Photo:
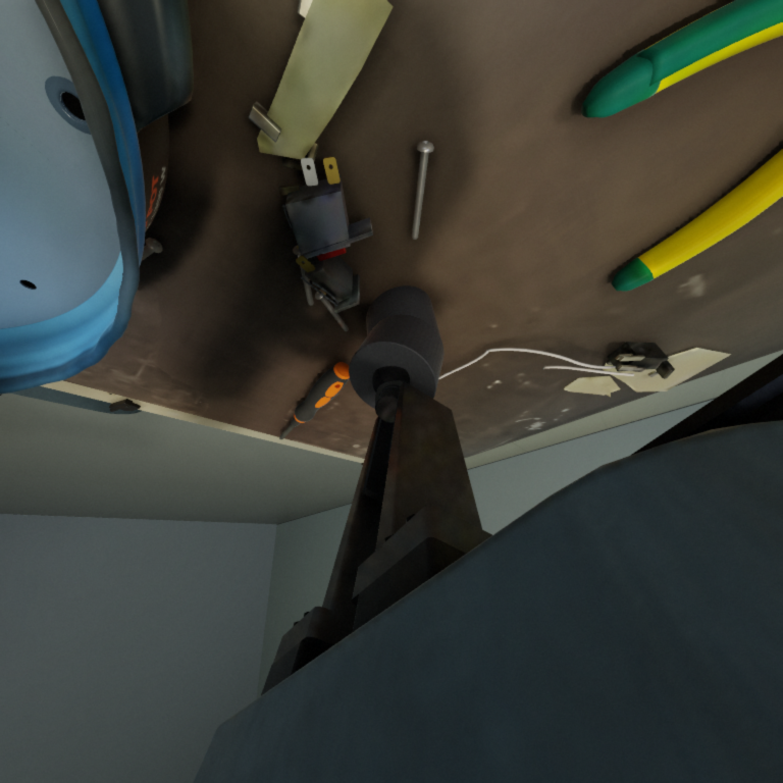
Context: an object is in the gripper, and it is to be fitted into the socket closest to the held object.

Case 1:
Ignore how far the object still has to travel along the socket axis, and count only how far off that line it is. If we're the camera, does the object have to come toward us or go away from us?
toward us
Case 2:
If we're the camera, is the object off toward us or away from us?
away from us
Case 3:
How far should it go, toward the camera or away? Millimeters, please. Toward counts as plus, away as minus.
+2.3 mm
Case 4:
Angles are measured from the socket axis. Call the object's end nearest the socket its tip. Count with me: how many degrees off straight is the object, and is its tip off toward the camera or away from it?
16.6 degrees, away from the camera.
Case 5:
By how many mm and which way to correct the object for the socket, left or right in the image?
5.0 mm left
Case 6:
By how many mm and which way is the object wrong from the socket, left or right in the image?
5.0 mm right
